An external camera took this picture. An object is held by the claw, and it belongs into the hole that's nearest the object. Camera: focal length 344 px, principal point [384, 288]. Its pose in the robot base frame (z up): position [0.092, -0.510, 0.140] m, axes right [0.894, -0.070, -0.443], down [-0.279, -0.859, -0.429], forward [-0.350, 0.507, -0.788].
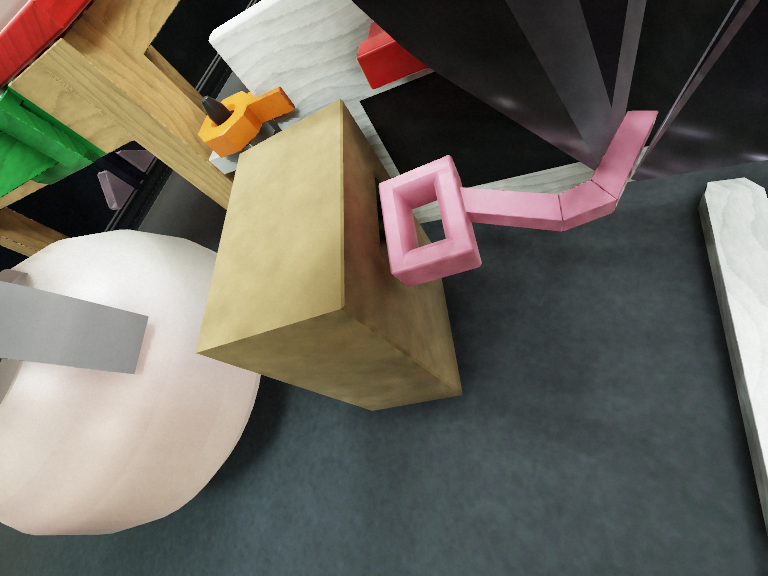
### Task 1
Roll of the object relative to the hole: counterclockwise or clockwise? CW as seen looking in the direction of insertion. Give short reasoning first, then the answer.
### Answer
Across its leading end, its midline runs from [385, 193] to [398, 282]
Matched to the hole, that would run from [388, 197] to [395, 279]
So it's rolled about 9° counterclockwise
Answer: Counterclockwise
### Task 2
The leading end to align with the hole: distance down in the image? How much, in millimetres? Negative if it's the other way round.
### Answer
-4.8
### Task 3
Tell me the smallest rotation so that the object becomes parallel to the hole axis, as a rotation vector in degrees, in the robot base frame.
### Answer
[0, 0, 1]
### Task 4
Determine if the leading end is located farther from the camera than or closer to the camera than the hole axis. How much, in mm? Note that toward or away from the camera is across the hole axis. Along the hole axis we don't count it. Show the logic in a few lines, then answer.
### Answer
Leading end at [391, 235], hole at [386, 220]
Gap along the axis ≈ 4.4 mm
Pushed straight in, it lands at [378, 240]
Its miss has a component of 14.3 px closer to the camera
Scale that way ≈ 0.97 px/mm
Offset = 14.3 / 0.97 = 14.7 mm
Answer: Closer, 14.7 mm
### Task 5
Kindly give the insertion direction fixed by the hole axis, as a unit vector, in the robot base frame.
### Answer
[-1.00, 0.00, 0.00]
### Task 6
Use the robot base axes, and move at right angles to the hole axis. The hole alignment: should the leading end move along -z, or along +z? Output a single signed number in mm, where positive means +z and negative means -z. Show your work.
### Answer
Move down in the image ≈ -4.8 mm, along [0.00, -0.74, -0.67]
Move farther from the camera ≈ 14.7 mm, along [0.00, 0.67, -0.74]
z: -4.8 × -0.67 + 14.7 × -0.74 = -7.7 mm
Answer: -7.7
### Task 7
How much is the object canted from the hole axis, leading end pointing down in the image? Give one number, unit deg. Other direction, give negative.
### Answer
-1
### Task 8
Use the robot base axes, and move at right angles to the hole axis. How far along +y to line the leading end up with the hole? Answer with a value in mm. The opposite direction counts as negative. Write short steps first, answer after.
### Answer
Move down in the image ≈ -4.8 mm, along [0.00, -0.74, -0.67]
Move farther from the camera ≈ 14.7 mm, along [0.00, 0.67, -0.74]
y: -4.8 × -0.74 + 14.7 × 0.67 = 13.4 mm
Answer: 13.4
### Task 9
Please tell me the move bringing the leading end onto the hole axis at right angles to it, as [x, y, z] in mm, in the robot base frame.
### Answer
[0.0, 13.4, -7.6]
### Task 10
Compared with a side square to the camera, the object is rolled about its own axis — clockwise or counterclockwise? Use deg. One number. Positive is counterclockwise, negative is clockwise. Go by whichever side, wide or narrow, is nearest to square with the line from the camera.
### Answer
-32
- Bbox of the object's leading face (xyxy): [376, 182, 406, 289]
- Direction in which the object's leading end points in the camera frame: [-0.90, 0.26, 0.35]
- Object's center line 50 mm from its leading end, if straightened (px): [580, 165]
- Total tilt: 1°
